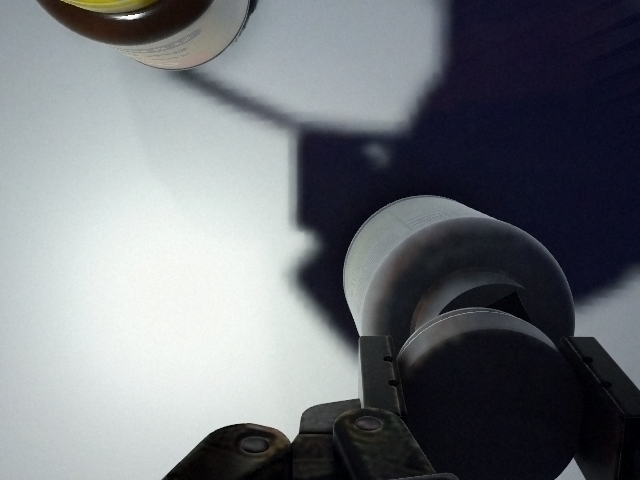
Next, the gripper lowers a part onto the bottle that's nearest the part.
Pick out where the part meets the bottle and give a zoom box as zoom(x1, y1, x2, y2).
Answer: zoom(260, 130, 610, 480)
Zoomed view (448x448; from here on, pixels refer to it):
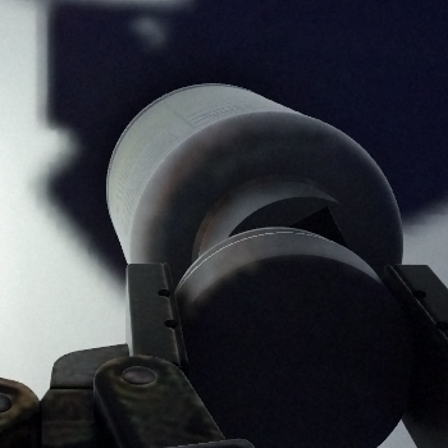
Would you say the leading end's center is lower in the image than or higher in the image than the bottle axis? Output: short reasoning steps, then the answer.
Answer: Leading end at (272,326), bottle at (300,284)
Gap along the axis ≈ 5.5 mm
Pushed straight on, it lands at (264,315)
Its miss has a component of 30.8 px down in the image
Scale that way ≈ 5.41 px/mm
Offset = 30.8 / 5.41 = 5.7 mm
Final answer: Lower
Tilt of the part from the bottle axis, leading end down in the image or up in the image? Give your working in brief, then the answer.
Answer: Leading end at (272,326)
10 mm back along its center line: (283,353)
If it were straight, that would be at (287,346)
The difference has a component of 6.3 px down in the image
At about 5.88 px/mm, that's 6.3 / 5.88 = 1.1 mm
Its tail end leans asin(1.1 / 10) = 6° that way, so its leading end points up in the image
Final answer: Up
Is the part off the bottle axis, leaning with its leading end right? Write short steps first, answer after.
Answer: Leading end at (272,326)
10 mm back along its center line: (283,353)
If it were straight, that would be at (287,346)
The difference has a component of 3.6 px left
At about 6.08 px/mm, that's 3.6 / 6.08 = 0.6 mm
Its tail end leans asin(0.6 / 10) = 3° that way, so its leading end points right
Final answer: Yes
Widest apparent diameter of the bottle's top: 179 px
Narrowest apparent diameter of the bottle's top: 168 px
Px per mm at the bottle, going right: 5.6
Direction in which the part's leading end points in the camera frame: [0.02, -0.25, 0.97]
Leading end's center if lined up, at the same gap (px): (309,293)
